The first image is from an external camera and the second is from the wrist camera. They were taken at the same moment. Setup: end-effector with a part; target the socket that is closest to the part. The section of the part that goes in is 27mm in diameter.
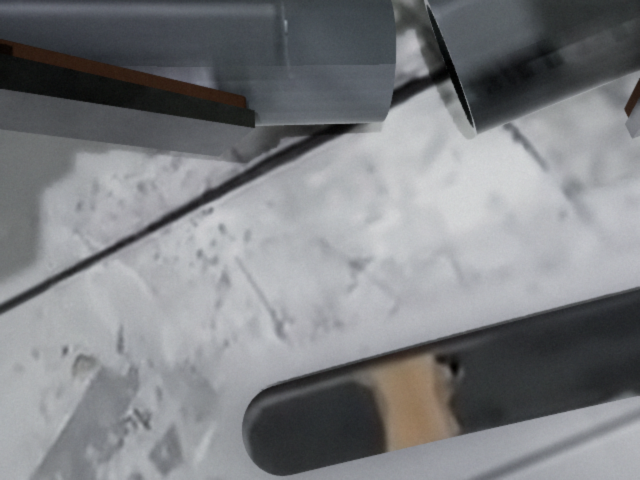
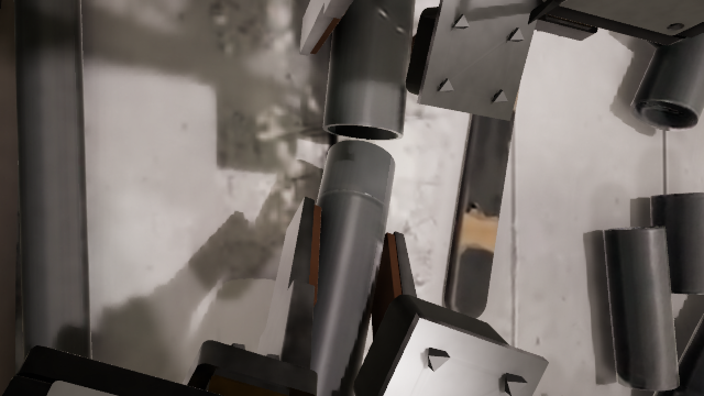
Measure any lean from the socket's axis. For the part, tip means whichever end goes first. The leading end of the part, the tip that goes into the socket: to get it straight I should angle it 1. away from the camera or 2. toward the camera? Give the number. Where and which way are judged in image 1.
2
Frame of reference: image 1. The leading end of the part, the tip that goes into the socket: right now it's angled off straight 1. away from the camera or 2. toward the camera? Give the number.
1
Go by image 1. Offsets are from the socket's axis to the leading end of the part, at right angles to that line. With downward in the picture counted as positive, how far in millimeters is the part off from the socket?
-7.4 mm
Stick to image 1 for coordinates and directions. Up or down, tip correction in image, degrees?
Up 23°
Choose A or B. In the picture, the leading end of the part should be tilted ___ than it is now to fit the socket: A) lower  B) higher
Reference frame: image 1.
B
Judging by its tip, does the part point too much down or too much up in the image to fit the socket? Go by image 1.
down
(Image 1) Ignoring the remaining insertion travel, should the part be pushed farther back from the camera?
Yes.
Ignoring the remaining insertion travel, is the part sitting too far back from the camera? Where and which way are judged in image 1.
No.
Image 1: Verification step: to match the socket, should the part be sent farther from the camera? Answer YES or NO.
YES
